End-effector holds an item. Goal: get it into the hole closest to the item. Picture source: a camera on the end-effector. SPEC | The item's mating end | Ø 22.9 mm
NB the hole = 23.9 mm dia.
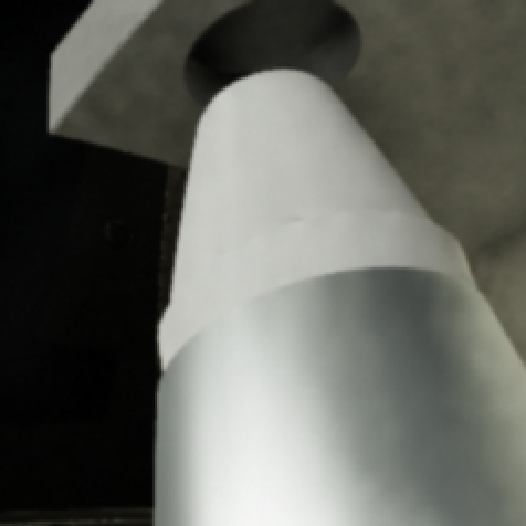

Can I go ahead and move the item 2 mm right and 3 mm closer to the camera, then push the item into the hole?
No. Tilt the item's back end 3.1° closer to the camera, pivoting on its leading end. Then make that move, and push it straight in.
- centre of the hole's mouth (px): [273, 59]
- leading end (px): [264, 106]
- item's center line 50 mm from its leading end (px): [335, 402]
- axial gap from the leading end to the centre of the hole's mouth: 7 mm
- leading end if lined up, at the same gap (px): [279, 85]
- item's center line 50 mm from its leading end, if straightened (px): [333, 393]
